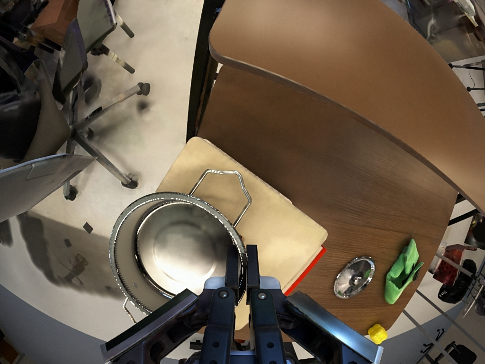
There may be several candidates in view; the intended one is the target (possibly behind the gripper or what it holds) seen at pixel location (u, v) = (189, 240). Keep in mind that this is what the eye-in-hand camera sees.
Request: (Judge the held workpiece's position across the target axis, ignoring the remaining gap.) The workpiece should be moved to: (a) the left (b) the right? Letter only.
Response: b

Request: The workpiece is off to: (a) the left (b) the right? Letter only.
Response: a

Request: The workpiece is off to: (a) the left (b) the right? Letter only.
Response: a

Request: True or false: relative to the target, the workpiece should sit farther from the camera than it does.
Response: False

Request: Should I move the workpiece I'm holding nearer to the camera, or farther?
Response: I should move it nearer.

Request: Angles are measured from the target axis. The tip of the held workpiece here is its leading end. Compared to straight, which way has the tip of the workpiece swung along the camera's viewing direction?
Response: Away from the camera

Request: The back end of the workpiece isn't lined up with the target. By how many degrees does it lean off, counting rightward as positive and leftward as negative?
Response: -9°
